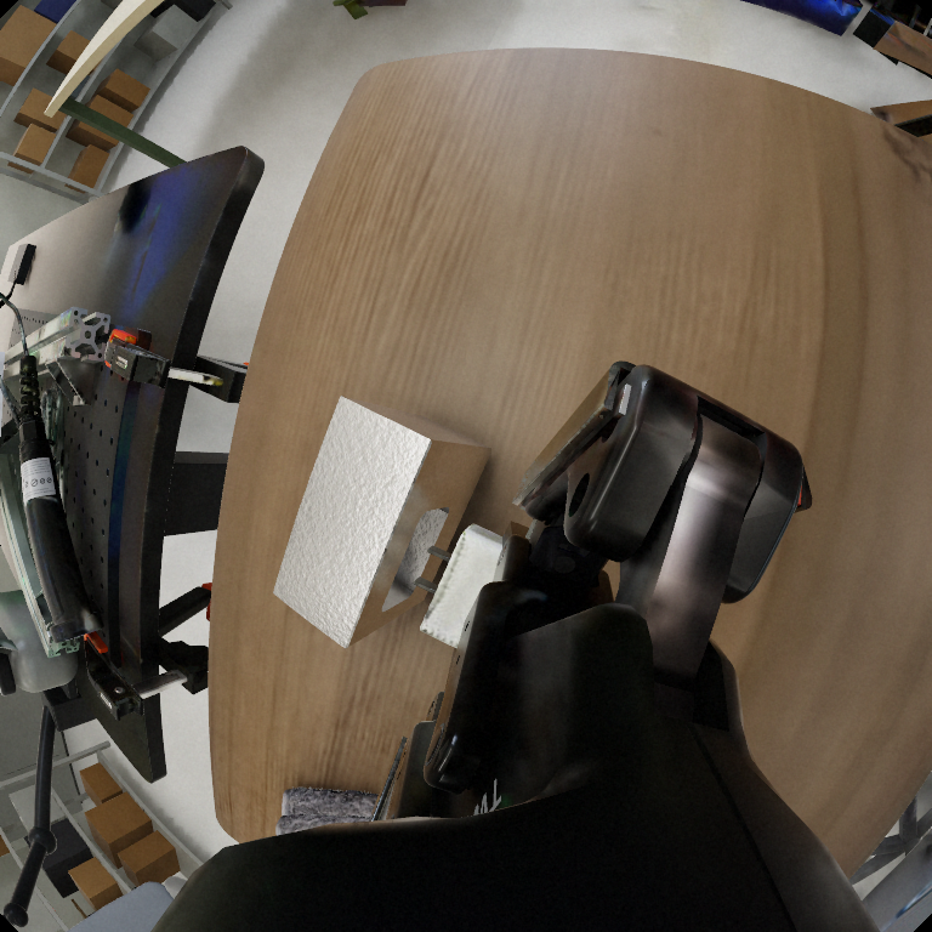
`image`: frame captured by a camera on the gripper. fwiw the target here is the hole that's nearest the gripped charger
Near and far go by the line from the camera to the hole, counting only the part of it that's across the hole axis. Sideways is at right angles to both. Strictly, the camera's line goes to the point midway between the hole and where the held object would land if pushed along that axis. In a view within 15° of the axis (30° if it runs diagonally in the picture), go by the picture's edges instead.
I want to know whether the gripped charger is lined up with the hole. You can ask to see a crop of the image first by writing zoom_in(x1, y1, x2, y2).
zoom_in(300, 470, 540, 710)
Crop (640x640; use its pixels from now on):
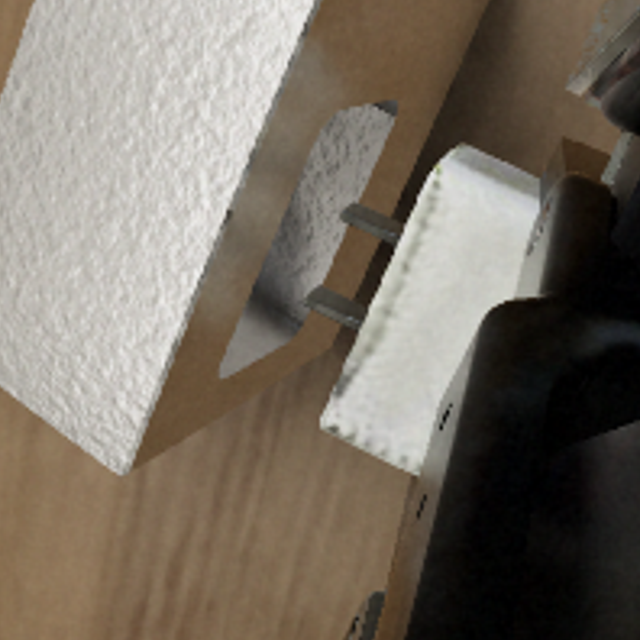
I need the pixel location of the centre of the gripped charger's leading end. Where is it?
(327,252)
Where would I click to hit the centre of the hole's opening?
(311,237)
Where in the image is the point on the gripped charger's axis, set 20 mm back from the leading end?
(468,319)
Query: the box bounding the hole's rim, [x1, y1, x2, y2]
[210, 95, 406, 386]
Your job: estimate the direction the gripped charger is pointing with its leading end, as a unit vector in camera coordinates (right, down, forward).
[-0.90, -0.40, 0.16]
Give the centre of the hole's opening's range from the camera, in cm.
16.5 cm
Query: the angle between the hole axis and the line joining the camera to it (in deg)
73°
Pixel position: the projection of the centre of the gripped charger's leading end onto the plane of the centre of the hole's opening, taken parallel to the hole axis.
(289,229)
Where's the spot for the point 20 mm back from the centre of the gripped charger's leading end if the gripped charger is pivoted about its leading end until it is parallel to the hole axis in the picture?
(461,329)
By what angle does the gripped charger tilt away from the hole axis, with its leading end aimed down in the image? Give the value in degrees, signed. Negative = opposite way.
4
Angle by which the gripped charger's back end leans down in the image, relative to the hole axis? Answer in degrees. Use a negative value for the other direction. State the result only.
-4
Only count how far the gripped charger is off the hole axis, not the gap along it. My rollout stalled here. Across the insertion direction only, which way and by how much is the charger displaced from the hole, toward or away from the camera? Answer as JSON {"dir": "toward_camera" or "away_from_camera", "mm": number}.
{"dir": "toward_camera", "mm": 9.9}
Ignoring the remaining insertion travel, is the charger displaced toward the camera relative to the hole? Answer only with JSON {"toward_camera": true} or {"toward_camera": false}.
{"toward_camera": true}
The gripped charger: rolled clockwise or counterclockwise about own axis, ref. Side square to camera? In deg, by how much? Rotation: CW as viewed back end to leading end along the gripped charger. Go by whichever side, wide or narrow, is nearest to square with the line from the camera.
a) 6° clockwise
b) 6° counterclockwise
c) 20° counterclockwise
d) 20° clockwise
c
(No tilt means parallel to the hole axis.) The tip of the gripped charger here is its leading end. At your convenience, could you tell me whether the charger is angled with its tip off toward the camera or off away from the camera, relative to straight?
Toward
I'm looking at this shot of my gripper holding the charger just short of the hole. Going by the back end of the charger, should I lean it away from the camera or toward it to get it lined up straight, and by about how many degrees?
Toward the camera, 8°
